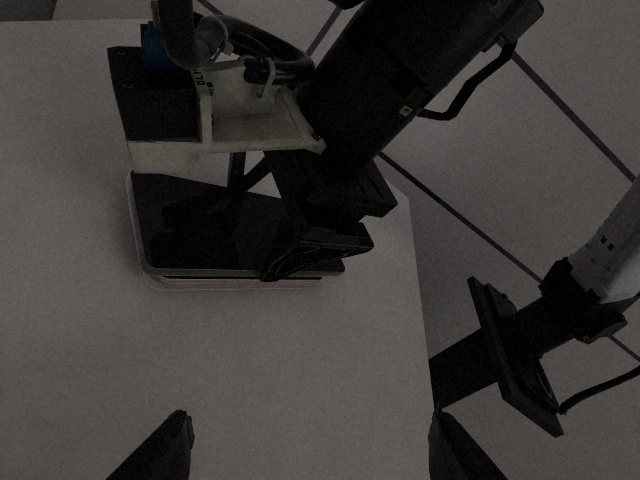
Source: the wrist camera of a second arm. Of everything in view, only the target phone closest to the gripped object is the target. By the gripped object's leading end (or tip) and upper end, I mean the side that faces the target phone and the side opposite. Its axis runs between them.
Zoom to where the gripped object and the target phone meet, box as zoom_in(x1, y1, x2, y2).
zoom_in(90, 60, 450, 420)
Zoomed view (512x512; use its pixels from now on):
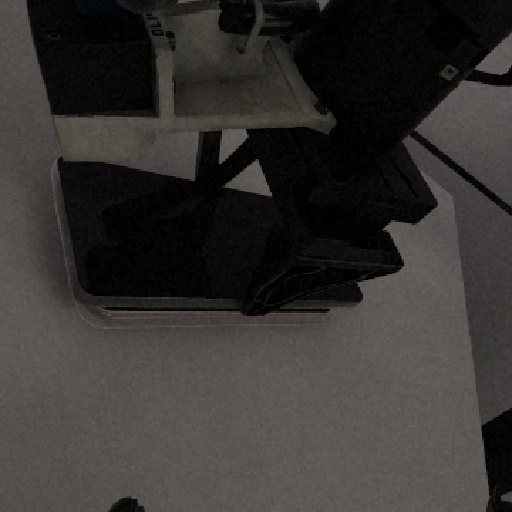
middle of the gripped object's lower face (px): (227, 248)
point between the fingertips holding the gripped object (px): (226, 245)

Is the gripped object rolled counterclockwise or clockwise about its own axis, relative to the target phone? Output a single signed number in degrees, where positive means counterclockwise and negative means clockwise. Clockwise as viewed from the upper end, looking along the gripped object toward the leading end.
0

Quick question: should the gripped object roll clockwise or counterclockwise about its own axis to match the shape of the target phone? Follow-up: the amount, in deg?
0 deg

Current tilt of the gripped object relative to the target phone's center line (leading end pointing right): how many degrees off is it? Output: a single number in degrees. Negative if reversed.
-2

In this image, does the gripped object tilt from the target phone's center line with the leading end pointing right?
no
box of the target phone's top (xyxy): [62, 183, 337, 313]

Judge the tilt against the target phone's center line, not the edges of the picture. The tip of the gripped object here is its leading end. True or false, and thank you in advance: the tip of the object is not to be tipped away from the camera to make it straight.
True

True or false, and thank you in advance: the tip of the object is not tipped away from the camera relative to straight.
False
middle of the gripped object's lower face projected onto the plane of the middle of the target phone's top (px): (219, 258)
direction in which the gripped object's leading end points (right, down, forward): [-0.62, 0.57, 0.54]
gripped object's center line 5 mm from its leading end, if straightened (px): (232, 242)
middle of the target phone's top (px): (217, 257)
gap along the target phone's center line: 8.5 mm
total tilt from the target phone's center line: 4 deg
